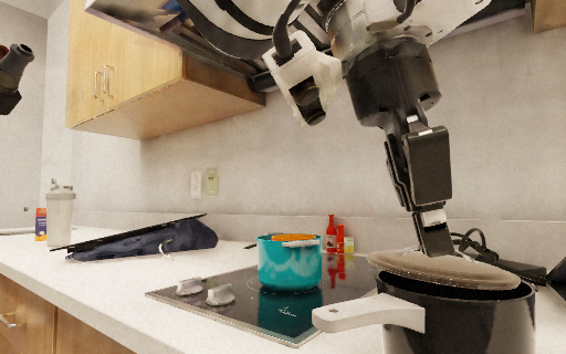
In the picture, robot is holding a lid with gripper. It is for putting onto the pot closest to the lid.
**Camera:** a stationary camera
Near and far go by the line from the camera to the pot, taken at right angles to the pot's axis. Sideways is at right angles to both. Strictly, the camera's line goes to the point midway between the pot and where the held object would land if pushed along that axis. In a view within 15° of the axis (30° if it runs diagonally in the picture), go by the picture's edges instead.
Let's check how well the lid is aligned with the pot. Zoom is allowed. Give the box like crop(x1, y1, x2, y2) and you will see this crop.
crop(266, 54, 566, 354)
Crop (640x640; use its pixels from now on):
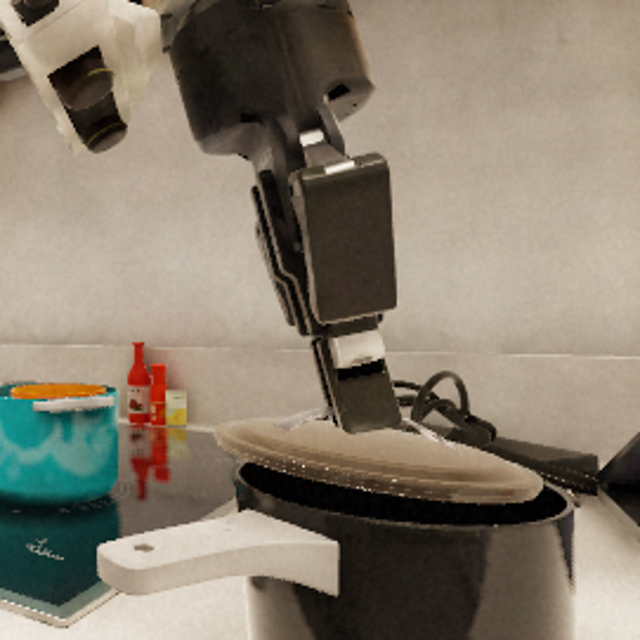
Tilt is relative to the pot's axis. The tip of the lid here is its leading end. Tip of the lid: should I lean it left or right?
Right.
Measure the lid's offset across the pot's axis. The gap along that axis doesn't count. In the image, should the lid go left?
No
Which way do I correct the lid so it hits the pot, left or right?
right
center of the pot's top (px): [386, 480]
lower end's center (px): [361, 460]
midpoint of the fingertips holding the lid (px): [366, 425]
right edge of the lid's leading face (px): [534, 488]
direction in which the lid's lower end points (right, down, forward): [-0.08, 0.99, -0.07]
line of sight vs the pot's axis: 77 degrees
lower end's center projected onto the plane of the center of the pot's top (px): [362, 479]
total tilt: 6 degrees
